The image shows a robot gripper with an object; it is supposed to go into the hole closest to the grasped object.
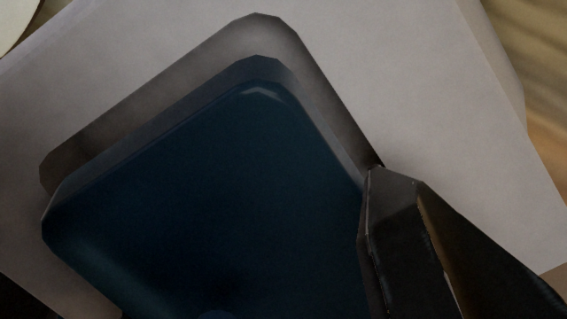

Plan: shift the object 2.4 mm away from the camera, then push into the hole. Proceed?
No. That move goes the wrong way. Shift the object 2.4 mm toward the camera. Then slide it straight in.
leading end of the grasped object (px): (258, 240)
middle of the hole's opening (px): (258, 221)
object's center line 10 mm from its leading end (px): (259, 278)
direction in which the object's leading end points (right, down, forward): [-0.05, -0.51, 0.86]
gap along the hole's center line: 2.6 mm
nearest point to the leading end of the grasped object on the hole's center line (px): (258, 230)
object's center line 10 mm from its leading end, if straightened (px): (258, 279)
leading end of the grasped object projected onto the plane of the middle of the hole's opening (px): (258, 231)
